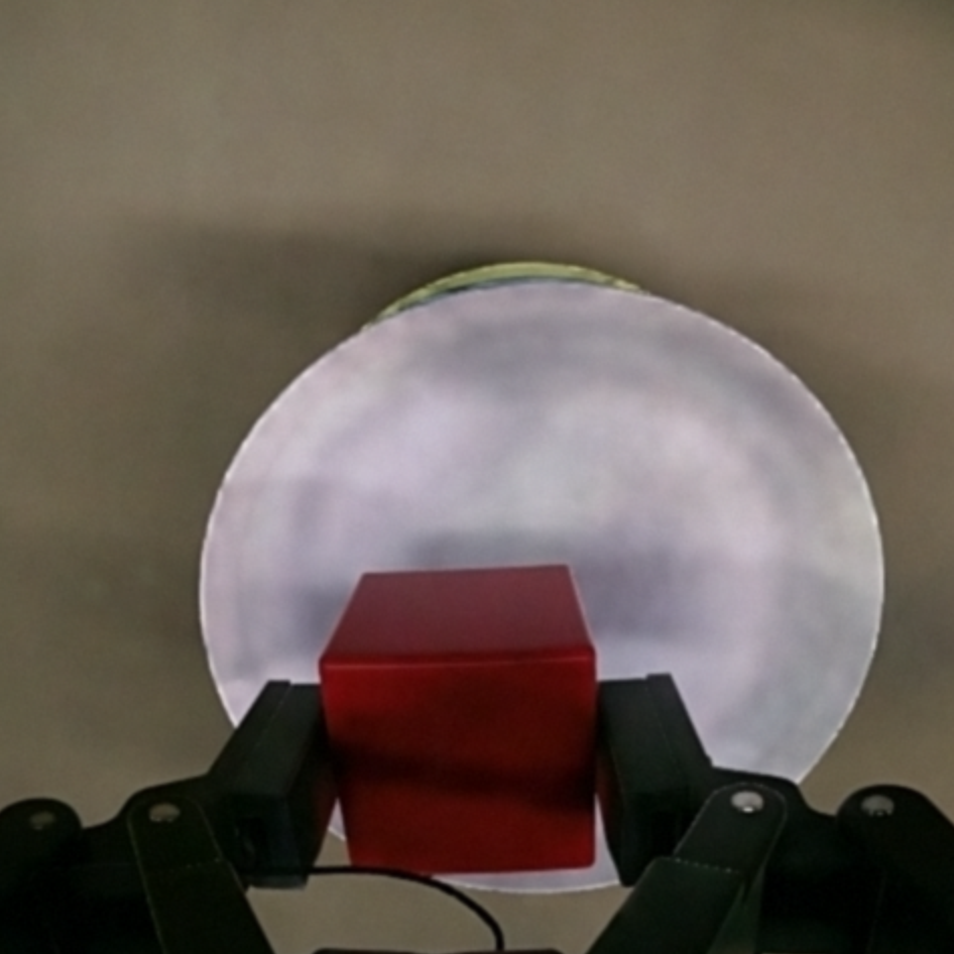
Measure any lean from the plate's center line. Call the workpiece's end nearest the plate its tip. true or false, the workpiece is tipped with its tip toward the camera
false
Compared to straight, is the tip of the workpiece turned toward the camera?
No
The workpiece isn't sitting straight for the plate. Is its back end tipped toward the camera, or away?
Toward
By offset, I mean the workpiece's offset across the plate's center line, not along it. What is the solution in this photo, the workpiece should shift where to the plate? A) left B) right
B
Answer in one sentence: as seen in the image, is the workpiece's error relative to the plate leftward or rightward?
Its error is leftward.
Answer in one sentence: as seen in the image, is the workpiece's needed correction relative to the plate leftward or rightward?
Its needed correction is rightward.
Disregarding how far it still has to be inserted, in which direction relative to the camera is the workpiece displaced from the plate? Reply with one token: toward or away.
toward
